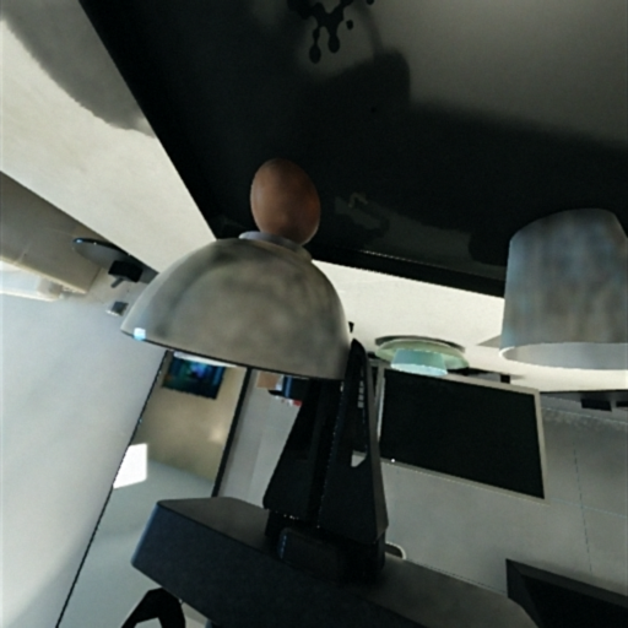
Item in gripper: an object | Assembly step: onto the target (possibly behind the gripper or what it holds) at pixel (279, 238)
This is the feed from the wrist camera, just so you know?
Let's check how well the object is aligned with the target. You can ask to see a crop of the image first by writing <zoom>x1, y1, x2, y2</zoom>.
<zoom>160, 180, 360, 380</zoom>
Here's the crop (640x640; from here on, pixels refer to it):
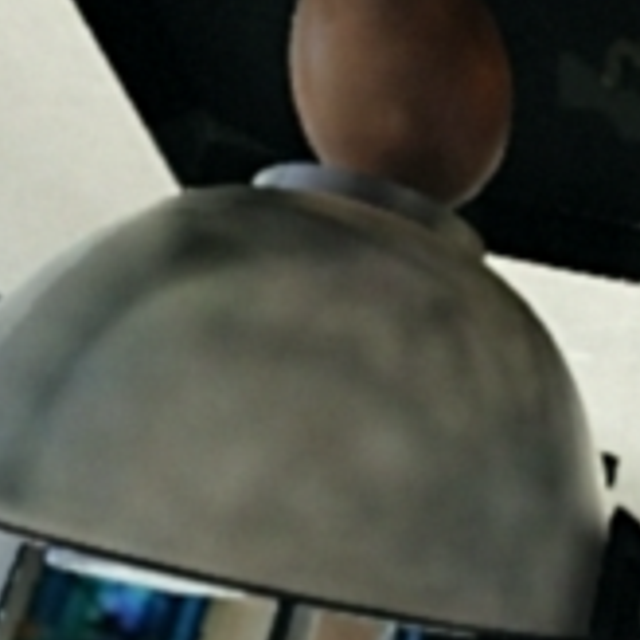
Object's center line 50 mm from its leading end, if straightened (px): (302, 477)
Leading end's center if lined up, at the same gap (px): (369, 227)
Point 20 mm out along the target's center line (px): (356, 273)
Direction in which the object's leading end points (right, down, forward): [0.23, -0.96, 0.15]
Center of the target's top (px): (382, 184)
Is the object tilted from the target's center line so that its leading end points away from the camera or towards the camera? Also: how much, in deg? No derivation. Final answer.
Towards, 9°
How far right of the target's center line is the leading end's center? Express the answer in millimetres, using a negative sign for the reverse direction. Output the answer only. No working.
1
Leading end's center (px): (373, 229)
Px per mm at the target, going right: 5.2
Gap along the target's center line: 10 mm
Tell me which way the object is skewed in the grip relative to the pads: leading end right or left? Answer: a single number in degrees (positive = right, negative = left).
11
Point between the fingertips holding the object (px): (595, 510)
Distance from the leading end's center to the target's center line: 1 mm
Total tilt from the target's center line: 9°
